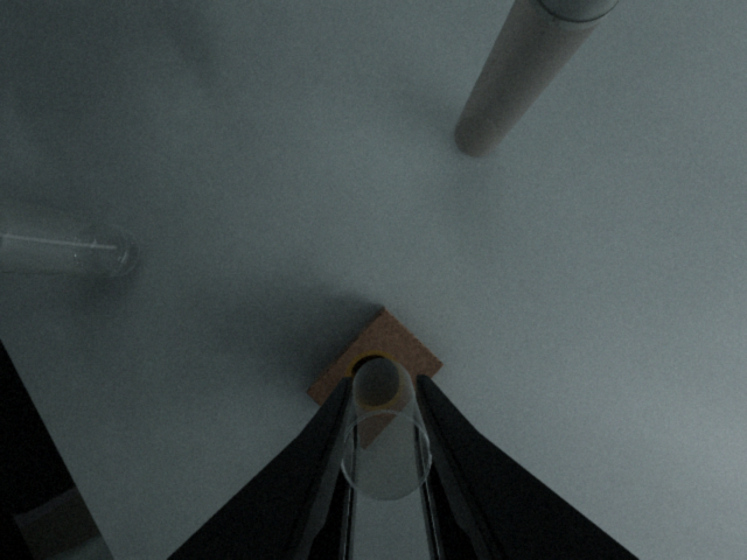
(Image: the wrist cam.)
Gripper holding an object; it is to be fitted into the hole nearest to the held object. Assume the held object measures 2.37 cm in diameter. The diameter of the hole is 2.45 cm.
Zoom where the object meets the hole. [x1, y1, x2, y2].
[280, 300, 470, 490]
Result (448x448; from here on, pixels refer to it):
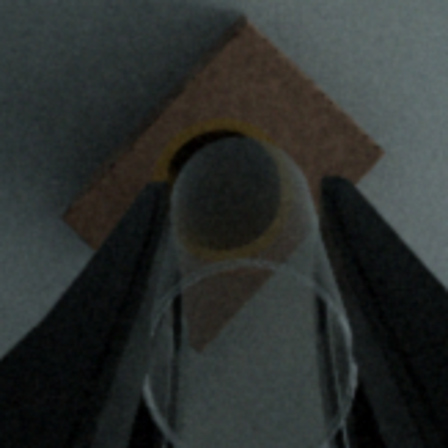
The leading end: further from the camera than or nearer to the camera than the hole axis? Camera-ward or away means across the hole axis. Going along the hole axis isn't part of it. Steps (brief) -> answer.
Leading end at (241, 206), hole at (222, 189)
Gap along the axis ≈ 22.9 mm
Pushed straight in, it lands at (238, 166)
Its miss has a component of 23.5 px nearer to the camera
Scale that way ≈ 4.91 px/mm
Offset = 23.5 / 4.91 = 4.8 mm
=> nearer
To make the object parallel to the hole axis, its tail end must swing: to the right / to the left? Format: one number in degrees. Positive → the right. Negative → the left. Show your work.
Leading end at (241, 206)
30 mm back along its center line: (245, 310)
If it were straight, that would be at (246, 295)
The difference has a component of 1.4 px to the left
At about 8.2 px/mm, that's 1.4 / 8.2 = 0.2 mm
Its tail end leans asin(0.2 / 30) = 0° that way
=> 0
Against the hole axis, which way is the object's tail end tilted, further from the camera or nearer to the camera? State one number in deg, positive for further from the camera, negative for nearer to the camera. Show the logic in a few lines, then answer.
If it were straight, the object would be seen about 20° from end-on
It's seen about 23° from end-on
Its tail end leans 23 - 20 = 3° further from the camera, so its leading end points nearer to the camera
=> 3
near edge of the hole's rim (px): (221, 129)
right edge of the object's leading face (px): (311, 205)
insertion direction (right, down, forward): [0.01, 0.04, 1.00]
